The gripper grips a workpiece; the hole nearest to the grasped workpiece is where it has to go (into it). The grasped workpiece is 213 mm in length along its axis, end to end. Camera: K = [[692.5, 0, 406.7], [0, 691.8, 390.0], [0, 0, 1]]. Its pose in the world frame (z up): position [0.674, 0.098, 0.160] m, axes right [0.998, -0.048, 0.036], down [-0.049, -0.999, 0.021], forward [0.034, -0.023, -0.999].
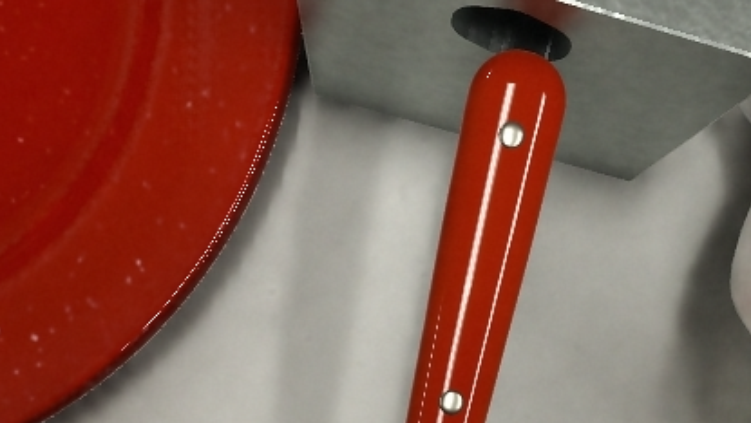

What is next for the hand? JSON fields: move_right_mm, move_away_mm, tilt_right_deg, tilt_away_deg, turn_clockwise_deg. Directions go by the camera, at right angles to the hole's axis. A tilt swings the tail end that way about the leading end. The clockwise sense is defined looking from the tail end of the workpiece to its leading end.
{"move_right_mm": -3.8, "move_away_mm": -0.1, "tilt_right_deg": -2, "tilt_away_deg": -5, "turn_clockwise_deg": 0}

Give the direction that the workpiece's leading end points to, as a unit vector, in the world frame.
[0.26, 0.96, 0.08]

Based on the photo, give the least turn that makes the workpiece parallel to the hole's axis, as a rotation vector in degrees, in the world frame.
[-5, 1, -2]

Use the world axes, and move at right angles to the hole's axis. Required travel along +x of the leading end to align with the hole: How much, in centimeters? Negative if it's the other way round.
-0.4

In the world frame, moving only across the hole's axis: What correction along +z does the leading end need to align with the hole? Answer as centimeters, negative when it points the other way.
0.0

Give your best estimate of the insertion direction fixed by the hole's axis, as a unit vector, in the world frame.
[0.29, 0.96, 0.00]

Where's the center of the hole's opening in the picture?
(510, 35)

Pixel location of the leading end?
(527, 52)

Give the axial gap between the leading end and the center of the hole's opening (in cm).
0.3 cm

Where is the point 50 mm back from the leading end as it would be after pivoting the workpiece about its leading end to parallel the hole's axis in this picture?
(462, 311)

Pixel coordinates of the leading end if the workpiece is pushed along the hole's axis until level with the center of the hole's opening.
(530, 39)
